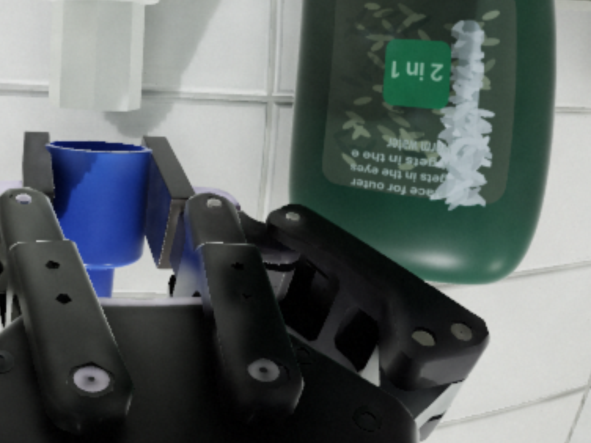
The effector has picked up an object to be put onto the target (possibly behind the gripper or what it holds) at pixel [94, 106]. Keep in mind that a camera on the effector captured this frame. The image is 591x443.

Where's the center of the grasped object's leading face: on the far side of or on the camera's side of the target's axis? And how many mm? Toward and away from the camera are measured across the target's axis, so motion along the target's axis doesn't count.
Can't tell exactly from this view: somewhere between 17.0 mm to the camera's side and 4.0 mm to the far side. I'd look again from closer, or from another side.
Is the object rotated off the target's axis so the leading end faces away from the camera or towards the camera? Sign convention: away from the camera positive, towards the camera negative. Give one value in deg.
3
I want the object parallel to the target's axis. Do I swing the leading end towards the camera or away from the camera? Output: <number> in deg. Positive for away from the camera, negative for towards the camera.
-3
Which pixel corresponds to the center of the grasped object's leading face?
(98, 145)
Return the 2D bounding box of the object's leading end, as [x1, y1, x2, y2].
[43, 140, 152, 152]
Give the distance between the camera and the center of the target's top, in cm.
16.7 cm
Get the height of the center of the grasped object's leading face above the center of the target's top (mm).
10.8
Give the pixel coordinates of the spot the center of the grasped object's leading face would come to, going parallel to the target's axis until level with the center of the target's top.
(100, 106)
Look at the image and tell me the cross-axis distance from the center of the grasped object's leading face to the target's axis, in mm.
1.7
